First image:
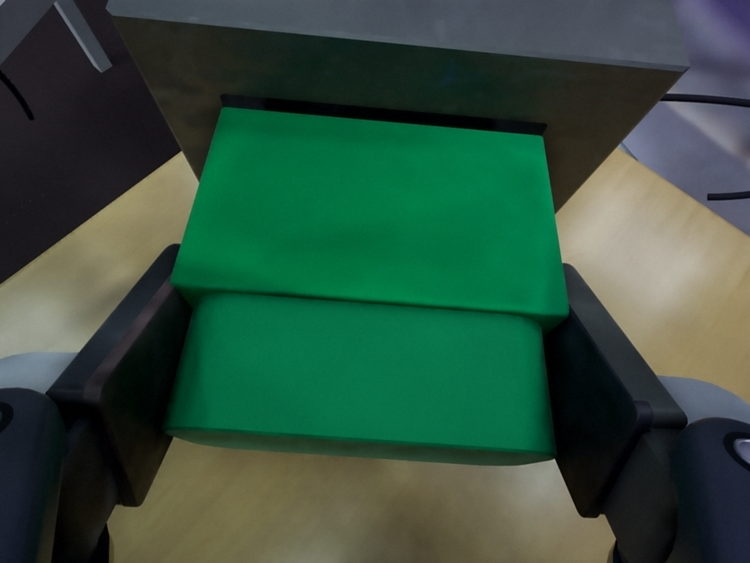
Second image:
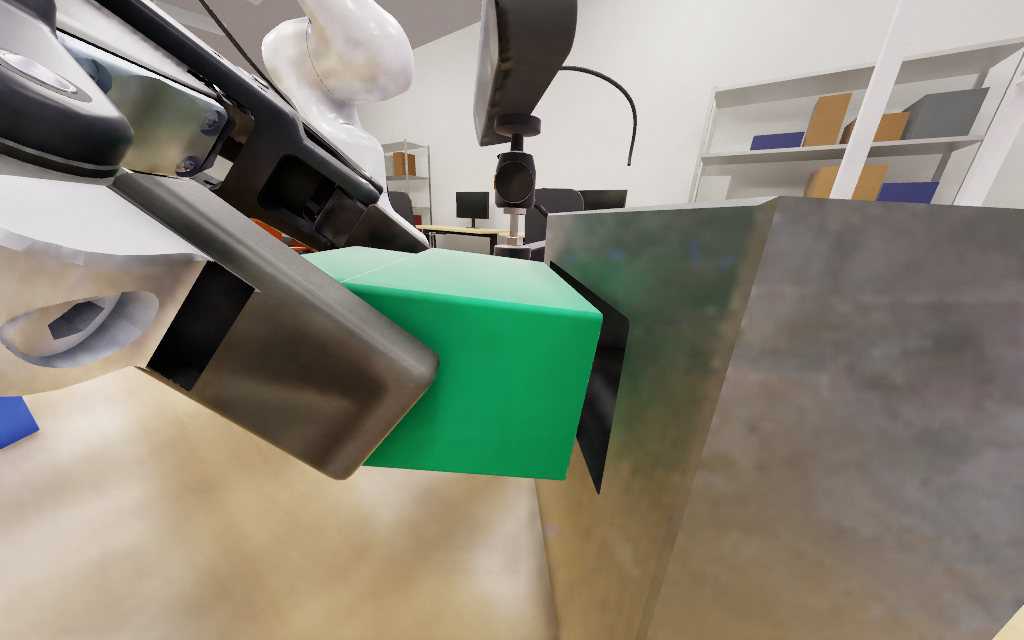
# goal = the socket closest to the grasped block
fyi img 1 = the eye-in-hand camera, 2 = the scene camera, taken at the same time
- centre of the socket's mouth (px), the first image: (380, 161)
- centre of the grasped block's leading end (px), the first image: (378, 174)
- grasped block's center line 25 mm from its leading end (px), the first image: (371, 272)
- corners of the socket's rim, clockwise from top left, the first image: (218, 93), (549, 123), (494, 209), (251, 189)
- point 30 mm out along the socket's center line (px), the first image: (373, 282)
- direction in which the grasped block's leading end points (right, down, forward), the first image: [0.06, -0.89, 0.45]
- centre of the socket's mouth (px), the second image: (566, 340)
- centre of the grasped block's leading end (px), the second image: (550, 337)
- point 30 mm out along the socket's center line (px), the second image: (449, 338)
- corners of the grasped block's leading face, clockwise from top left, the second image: (543, 261), (604, 315), (564, 483), (529, 345)
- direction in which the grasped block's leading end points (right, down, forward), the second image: [0.99, 0.11, 0.08]
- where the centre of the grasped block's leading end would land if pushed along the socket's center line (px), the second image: (566, 337)
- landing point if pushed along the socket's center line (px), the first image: (379, 158)
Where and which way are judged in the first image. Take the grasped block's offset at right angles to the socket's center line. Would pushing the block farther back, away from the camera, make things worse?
No
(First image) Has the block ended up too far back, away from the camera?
No
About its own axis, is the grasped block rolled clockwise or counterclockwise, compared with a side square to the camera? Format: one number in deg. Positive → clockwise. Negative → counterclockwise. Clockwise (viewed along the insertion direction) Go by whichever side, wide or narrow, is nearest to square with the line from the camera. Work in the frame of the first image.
1
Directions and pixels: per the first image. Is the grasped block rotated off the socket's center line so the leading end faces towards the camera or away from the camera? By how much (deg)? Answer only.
5 degrees away
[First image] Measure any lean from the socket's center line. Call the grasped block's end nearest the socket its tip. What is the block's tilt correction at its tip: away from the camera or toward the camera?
The tip needs 5° toward the camera.
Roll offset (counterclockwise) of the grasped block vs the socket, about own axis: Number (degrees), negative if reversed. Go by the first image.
1
